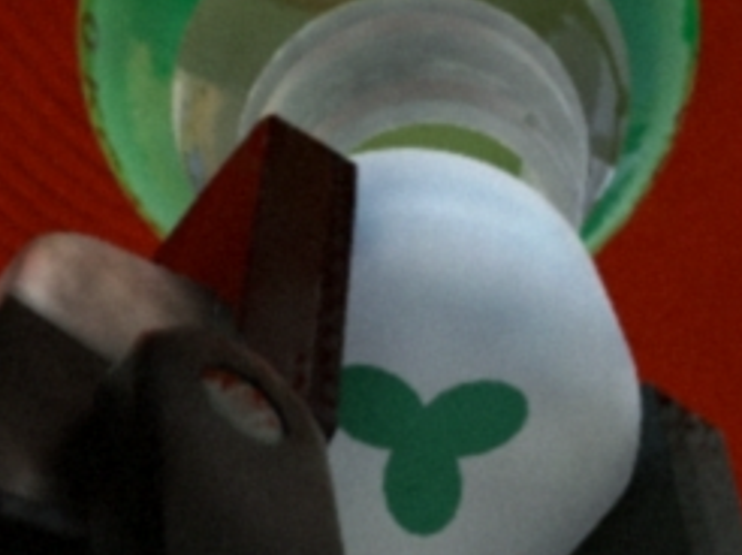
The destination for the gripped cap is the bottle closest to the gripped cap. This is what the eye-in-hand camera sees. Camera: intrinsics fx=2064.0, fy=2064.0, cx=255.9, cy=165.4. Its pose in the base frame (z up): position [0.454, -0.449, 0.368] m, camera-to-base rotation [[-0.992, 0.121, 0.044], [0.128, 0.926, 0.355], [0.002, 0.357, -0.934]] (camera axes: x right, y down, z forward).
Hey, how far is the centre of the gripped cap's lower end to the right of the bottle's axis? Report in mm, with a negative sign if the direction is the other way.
-3.5
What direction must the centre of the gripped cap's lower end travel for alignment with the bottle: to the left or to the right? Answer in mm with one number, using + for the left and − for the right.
-3.5
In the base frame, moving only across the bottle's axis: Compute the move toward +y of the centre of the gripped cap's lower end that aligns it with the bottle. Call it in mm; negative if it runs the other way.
1.8
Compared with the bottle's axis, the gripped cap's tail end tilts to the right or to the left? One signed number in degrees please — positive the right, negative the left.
1
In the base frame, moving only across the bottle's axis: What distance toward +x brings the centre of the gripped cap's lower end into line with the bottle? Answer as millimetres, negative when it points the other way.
-3.6
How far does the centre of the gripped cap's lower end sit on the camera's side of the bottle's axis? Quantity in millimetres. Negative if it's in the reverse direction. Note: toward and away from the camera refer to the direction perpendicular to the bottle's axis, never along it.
2.0
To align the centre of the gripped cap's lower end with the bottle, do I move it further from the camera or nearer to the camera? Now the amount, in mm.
2.0 mm further
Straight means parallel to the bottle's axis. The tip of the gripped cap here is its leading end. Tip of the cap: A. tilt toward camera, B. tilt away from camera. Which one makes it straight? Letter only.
A
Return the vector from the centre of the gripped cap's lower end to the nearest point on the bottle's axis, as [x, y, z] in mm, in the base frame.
[-3.6, 1.8, 0.0]
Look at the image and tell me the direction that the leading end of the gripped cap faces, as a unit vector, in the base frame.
[0.01, 0.03, -1.00]
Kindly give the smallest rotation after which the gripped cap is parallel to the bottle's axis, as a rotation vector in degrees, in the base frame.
[-2, 1, 0]
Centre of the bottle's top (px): (429, 240)
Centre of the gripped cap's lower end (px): (401, 337)
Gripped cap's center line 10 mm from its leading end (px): (412, 395)
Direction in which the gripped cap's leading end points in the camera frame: [-0.01, -0.33, 0.95]
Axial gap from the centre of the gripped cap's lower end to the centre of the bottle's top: 21.6 mm
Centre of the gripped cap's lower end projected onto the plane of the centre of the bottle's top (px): (384, 226)
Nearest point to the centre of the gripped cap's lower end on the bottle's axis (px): (452, 353)
